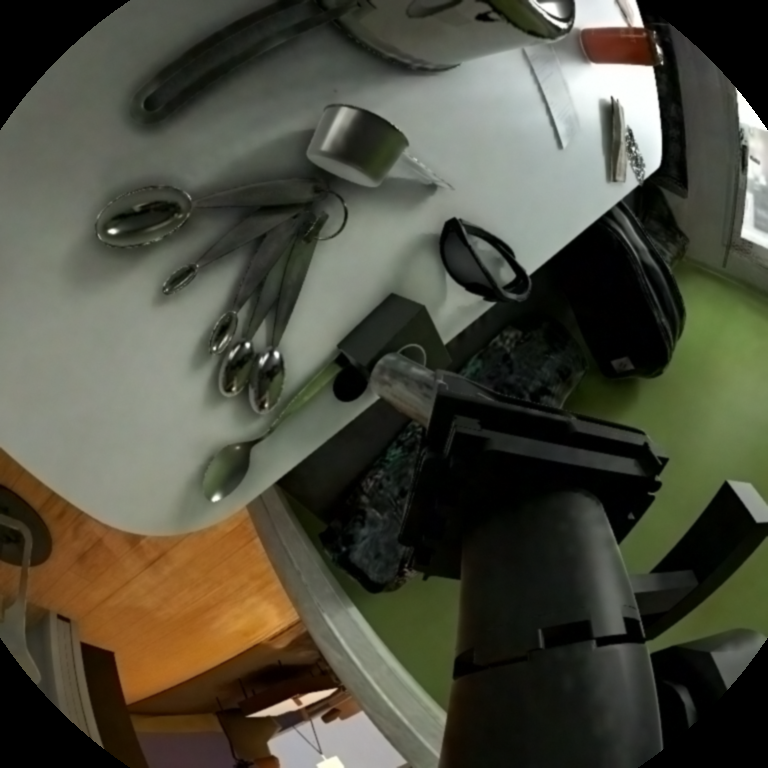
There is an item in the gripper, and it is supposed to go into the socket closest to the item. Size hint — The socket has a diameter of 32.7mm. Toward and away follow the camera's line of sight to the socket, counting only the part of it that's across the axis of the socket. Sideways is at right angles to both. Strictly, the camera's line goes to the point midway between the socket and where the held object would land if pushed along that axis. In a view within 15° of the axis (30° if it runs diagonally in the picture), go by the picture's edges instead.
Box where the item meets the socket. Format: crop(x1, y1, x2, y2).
crop(320, 290, 480, 450)
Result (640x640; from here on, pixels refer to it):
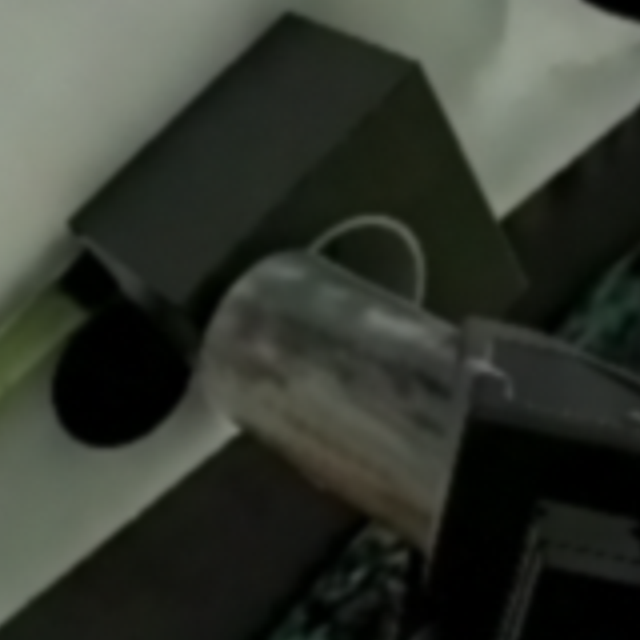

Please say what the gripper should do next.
Swing the item's back end 3° down in the image and 5° closer to the camera, pivoting on its leading end. Move the item 12 mm up in the image and 15 mm farther from the camera. Then push it straight in.
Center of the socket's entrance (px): [350, 308]
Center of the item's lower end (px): [272, 337]
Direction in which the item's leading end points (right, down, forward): [-0.66, -0.42, 0.63]
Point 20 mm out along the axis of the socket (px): [423, 355]
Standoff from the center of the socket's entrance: 3 mm
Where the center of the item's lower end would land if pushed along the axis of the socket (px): [263, 331]
